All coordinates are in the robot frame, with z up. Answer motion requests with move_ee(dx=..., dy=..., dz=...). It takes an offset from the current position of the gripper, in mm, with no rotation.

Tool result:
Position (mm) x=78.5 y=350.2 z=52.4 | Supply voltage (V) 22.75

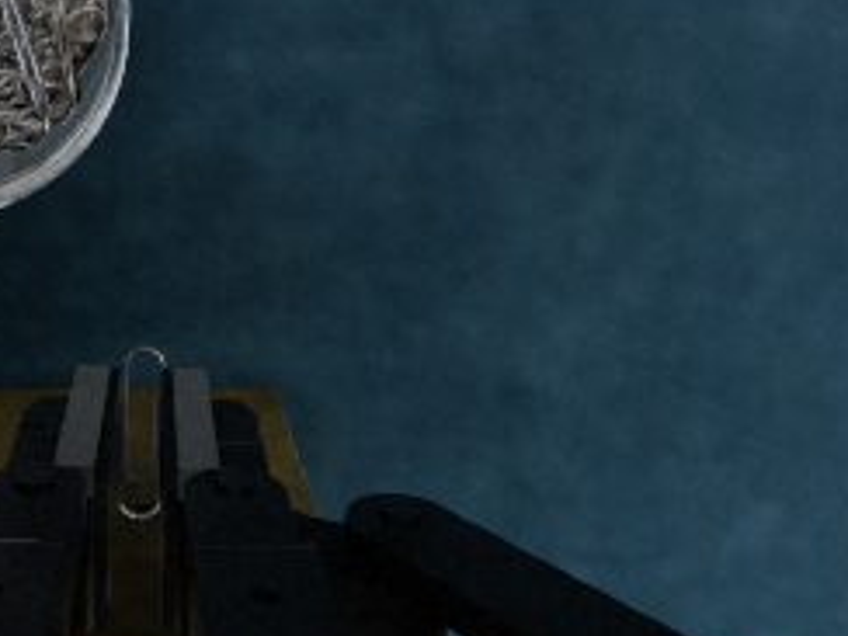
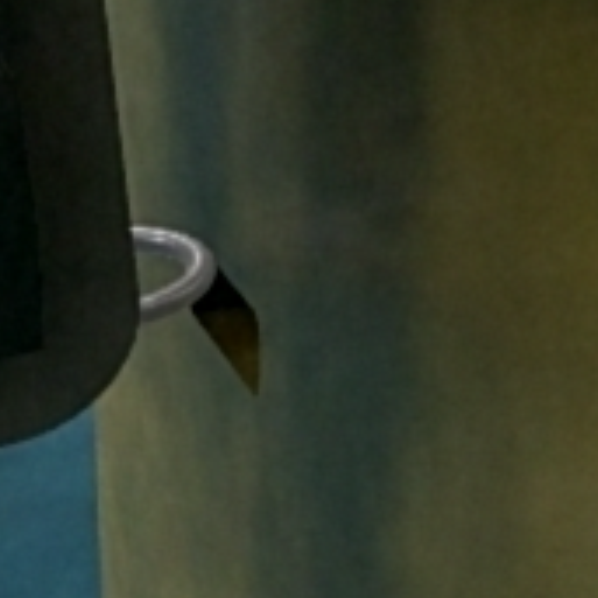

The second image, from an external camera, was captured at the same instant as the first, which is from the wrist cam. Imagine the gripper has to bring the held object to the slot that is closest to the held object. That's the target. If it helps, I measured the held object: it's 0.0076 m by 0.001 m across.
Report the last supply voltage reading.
22.75 V
